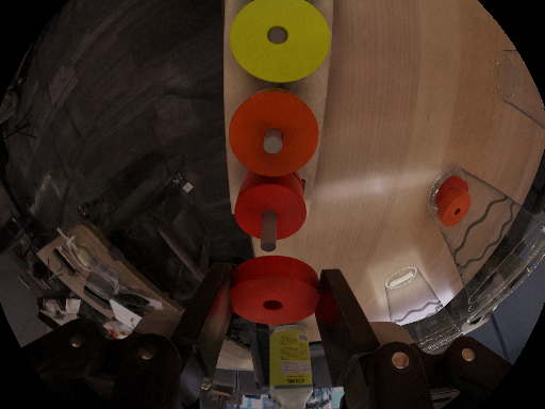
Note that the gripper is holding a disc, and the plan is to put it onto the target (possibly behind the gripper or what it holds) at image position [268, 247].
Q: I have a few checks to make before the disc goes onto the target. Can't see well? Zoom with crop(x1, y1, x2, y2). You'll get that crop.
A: crop(210, 190, 370, 350)
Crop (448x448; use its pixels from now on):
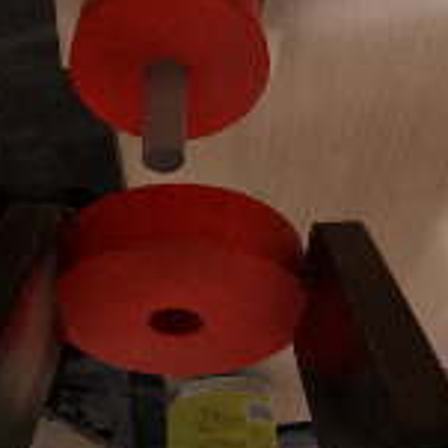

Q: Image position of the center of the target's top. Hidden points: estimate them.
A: (163, 161)

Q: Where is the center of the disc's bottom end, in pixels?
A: (180, 265)

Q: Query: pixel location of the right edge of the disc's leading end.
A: (302, 266)

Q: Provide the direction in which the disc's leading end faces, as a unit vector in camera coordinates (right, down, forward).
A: [0.03, -0.51, 0.86]

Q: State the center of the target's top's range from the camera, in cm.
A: 8.6 cm

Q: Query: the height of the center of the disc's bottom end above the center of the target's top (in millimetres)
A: 13.5

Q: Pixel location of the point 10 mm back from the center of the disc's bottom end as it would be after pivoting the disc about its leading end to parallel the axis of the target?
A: (179, 325)

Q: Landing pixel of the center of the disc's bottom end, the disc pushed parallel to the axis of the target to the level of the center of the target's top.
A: (181, 196)

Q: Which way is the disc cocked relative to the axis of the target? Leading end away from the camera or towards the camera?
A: Away

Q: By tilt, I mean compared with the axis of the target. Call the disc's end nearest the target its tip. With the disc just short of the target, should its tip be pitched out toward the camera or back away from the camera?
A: Out toward the camera

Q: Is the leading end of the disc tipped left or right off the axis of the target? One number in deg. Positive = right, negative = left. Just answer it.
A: 1

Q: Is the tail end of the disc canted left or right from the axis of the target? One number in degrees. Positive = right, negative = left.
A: -1

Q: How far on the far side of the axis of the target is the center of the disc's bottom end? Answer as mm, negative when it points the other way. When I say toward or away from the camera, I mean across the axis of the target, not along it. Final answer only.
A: 8.7

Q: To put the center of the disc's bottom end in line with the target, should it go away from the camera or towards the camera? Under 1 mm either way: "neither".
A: Towards

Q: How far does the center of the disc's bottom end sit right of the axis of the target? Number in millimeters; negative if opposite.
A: 3.0

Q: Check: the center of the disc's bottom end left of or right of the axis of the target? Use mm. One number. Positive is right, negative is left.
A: 3.0

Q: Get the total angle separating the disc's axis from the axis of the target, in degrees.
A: 5
